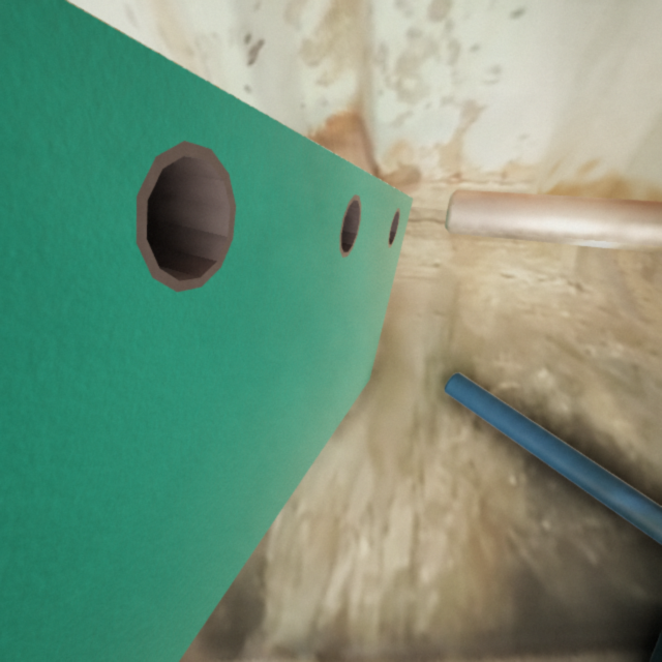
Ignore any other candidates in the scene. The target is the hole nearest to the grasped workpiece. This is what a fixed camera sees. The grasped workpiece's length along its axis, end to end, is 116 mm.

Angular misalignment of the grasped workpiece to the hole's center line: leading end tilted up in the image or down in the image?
Down

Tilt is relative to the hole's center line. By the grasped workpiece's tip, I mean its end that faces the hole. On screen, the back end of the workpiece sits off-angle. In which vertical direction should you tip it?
Down

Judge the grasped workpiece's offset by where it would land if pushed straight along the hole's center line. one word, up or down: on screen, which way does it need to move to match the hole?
down

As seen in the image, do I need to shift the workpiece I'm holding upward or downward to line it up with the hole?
downward
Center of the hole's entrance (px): [350, 226]
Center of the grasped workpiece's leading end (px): [447, 211]
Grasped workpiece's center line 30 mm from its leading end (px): [593, 222]
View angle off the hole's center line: 73.2°
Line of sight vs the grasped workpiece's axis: 86.3°
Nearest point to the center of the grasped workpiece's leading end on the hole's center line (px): [438, 245]
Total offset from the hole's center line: 8.0 mm
